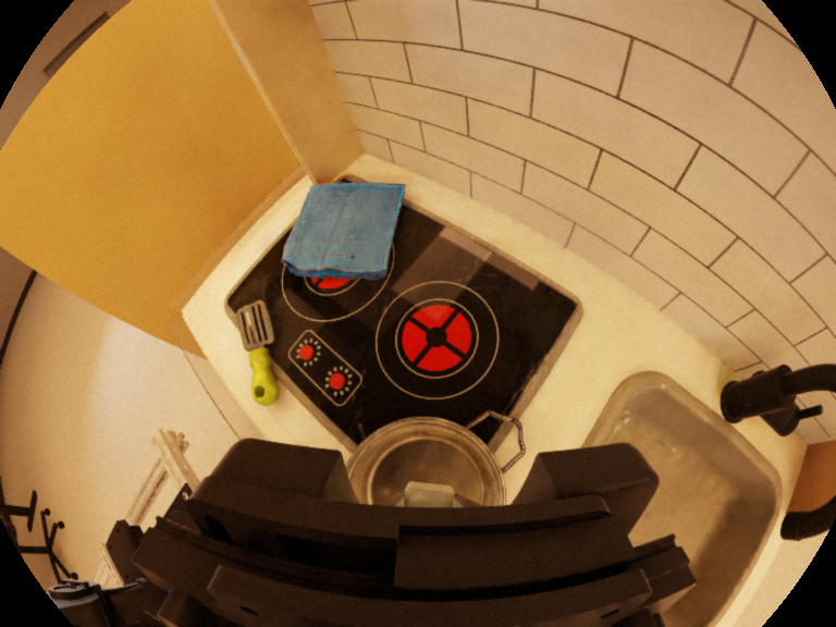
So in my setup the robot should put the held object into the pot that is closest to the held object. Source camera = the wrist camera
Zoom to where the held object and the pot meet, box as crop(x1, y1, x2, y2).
crop(320, 310, 610, 600)
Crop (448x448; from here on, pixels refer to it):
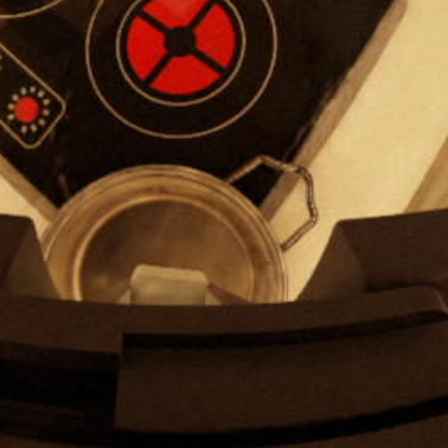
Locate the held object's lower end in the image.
(167, 299)
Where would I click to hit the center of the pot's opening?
(153, 293)
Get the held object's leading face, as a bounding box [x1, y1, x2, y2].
[129, 263, 205, 334]
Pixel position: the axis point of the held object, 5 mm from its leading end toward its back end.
(166, 302)
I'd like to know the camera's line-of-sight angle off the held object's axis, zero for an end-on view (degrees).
13°
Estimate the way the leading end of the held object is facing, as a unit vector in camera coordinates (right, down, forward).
[0.04, 0.36, 0.93]
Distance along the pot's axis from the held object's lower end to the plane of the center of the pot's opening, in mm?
Unclear when looking along the axis: probably 10 to 30 mm. A side view would settle it.
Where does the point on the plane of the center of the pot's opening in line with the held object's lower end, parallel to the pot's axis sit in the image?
(171, 293)
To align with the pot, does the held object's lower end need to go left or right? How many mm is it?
left, 6.6 mm
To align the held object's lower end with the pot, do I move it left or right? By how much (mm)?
left, 6.6 mm
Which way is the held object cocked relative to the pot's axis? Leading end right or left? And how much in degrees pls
left, 7°
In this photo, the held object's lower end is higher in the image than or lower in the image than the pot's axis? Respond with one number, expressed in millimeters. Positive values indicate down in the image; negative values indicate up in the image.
-0.3
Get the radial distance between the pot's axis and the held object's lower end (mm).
6.6 mm
